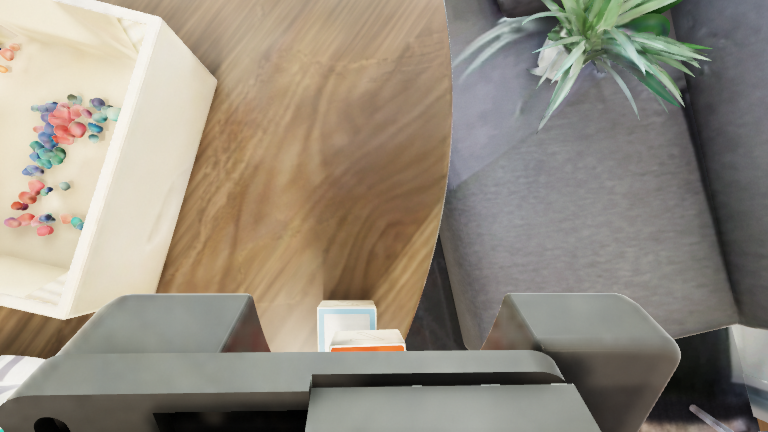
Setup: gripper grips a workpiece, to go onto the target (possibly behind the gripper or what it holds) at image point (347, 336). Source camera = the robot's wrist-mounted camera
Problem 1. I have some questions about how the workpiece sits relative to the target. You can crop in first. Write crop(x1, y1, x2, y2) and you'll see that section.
crop(260, 242, 450, 432)
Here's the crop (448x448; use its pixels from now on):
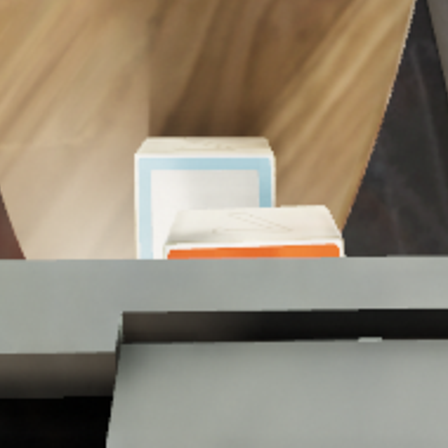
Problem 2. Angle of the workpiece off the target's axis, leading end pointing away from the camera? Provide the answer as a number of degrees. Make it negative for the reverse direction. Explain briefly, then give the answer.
Leading end at (253, 285)
10 mm back along its center line: (254, 303)
If it were straight, that would be at (254, 304)
The difference has a component of 0.4 px towards the camera
At about 5.66 px/mm, that's 0.4 / 5.66 = 0.1 mm
Its tail end leans asin(0.1 / 10) = 1° that way, so its leading end points away from the camera
=> 1
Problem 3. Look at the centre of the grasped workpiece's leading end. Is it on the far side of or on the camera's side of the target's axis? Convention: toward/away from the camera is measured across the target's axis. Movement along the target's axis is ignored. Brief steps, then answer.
Leading end at (253, 285), target at (205, 223)
Gap along the axis ≈ 14.3 mm
Pushed straight on, it lands at (253, 263)
Its miss has a component of 38.1 px away from the camera
Scale that way ≈ 4.87 px/mm
Offset = 38.1 / 4.87 = 7.8 mm
=> far side
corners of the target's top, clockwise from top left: (137, 157), (273, 154), (274, 288), (137, 292)
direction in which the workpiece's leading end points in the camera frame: [-0.05, 0.08, 1.00]
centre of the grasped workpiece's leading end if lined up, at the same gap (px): (202, 242)
